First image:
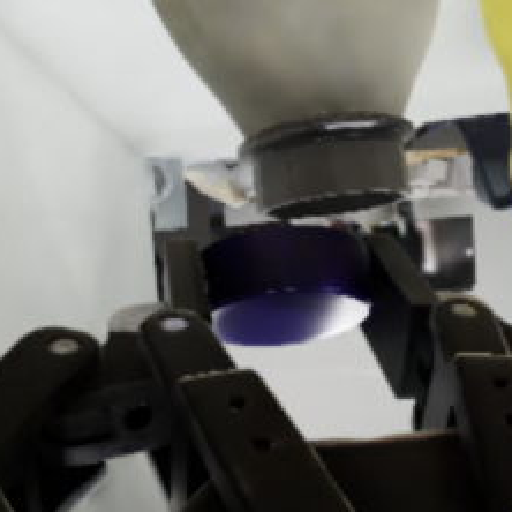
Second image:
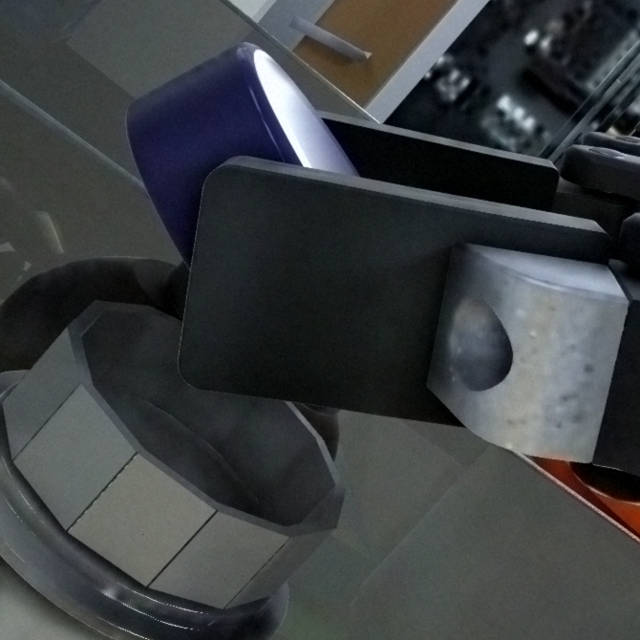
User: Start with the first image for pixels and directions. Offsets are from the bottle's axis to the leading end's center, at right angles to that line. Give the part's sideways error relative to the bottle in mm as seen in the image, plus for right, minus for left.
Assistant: -13.9 mm
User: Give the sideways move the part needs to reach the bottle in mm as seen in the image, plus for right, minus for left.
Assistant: +13.9 mm
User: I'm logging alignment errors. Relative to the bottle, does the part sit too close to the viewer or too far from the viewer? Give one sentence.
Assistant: It sits too far from the viewer.
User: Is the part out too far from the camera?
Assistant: Yes
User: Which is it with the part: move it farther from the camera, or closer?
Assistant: Move it closer to the camera, 4.8 mm.
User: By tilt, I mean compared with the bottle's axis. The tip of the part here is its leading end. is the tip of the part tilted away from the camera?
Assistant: yes
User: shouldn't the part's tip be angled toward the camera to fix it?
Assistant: yes
